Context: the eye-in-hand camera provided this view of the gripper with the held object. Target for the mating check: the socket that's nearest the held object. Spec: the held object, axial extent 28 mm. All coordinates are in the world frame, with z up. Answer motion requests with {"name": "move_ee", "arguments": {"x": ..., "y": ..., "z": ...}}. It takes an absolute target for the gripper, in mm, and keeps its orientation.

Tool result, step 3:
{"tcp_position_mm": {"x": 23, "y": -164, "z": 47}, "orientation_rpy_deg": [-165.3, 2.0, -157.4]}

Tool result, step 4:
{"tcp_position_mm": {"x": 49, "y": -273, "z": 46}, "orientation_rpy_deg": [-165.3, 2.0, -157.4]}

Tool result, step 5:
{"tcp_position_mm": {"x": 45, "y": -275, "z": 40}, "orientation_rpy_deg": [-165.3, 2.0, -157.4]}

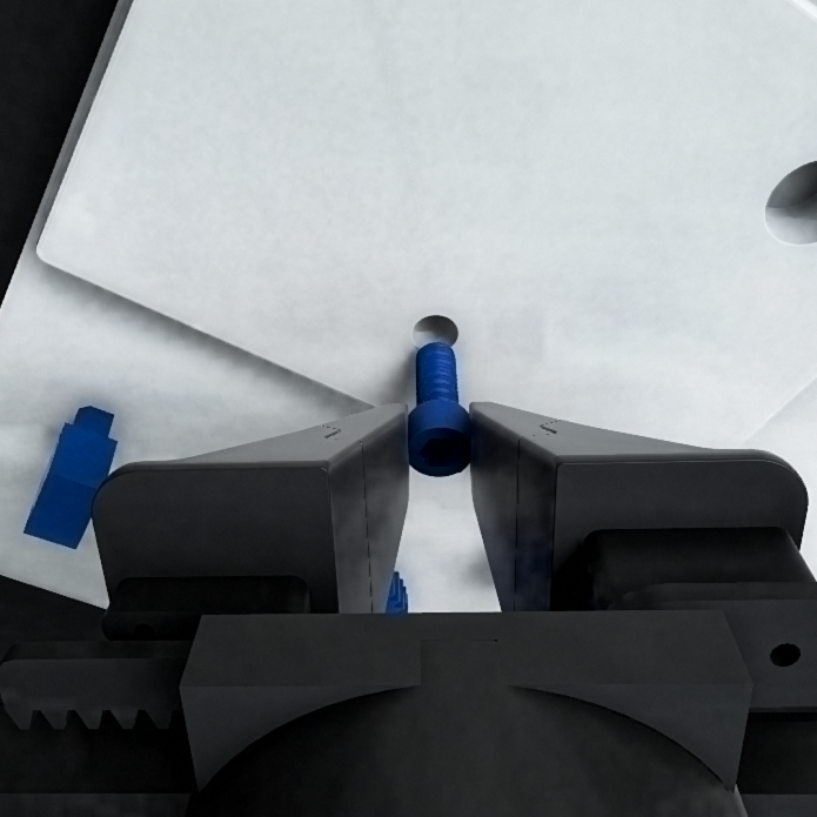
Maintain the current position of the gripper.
{"name": "move_ee", "arguments": {"x": 45, "y": -275, "z": 40}}
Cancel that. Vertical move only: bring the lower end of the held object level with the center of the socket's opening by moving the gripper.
{"name": "move_ee", "arguments": {"x": 45, "y": -275, "z": 38}}
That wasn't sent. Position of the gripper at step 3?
{"x": 23, "y": -164, "z": 47}
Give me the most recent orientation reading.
[-165.3, 2.0, -157.4]
